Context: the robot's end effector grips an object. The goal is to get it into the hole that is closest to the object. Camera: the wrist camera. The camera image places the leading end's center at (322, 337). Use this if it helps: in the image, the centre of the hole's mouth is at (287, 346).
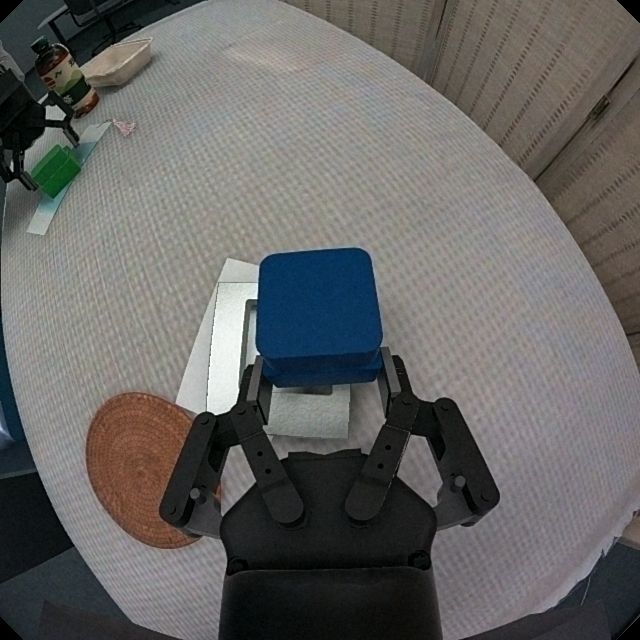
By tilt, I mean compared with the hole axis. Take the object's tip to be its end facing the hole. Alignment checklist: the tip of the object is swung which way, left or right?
right
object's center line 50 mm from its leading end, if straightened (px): (321, 322)
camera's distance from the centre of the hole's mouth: 21.7 cm
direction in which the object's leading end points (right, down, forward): [0.06, 0.42, 0.91]
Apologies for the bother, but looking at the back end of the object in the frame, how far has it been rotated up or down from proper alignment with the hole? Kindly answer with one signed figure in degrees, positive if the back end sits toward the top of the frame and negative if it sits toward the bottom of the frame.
+13°
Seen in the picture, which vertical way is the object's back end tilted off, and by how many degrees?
Up, 13°
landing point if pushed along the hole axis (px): (322, 341)
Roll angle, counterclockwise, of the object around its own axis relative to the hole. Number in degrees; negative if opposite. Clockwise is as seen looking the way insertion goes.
6
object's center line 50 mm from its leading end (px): (317, 301)
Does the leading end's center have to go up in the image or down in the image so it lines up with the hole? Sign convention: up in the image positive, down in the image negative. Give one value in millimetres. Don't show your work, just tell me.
-3.1
